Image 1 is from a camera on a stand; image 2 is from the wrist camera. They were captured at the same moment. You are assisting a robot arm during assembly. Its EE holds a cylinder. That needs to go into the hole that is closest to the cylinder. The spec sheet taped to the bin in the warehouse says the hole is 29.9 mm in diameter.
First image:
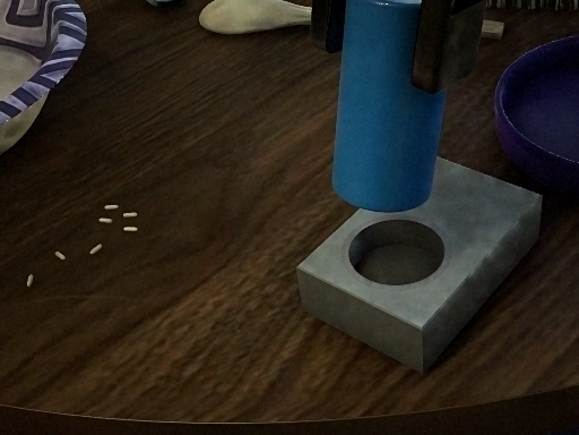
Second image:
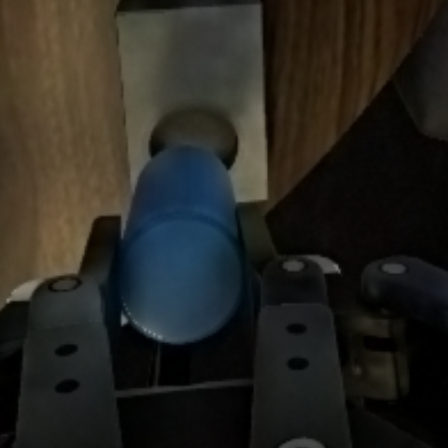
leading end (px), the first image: (381, 187)
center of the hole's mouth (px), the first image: (396, 251)
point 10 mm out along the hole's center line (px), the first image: (395, 227)
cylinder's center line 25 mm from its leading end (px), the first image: (390, 110)
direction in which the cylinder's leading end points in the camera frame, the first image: [-0.04, 0.85, 0.53]
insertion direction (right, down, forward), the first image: [0.12, 0.75, 0.65]
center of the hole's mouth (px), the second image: (194, 146)
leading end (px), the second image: (184, 192)
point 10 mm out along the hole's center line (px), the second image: (193, 160)
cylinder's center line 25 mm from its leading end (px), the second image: (183, 222)
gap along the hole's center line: 26 mm
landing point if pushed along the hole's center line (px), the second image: (186, 152)
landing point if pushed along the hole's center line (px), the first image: (385, 251)
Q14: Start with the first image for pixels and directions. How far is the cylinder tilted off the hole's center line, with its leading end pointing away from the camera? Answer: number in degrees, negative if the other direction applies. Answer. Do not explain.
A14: -9
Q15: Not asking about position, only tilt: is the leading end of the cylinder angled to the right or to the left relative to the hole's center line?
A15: left
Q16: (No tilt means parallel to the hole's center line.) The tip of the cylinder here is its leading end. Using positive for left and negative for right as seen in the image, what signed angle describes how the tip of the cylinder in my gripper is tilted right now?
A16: 9°
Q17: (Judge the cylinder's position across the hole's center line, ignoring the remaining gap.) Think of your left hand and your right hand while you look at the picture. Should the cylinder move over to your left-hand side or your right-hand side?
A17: It should move over to the right-hand side.
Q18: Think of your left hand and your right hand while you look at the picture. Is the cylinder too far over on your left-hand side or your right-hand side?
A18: It's too far over on the left-hand side.
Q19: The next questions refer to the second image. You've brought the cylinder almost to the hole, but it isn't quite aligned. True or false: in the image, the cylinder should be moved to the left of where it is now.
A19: False
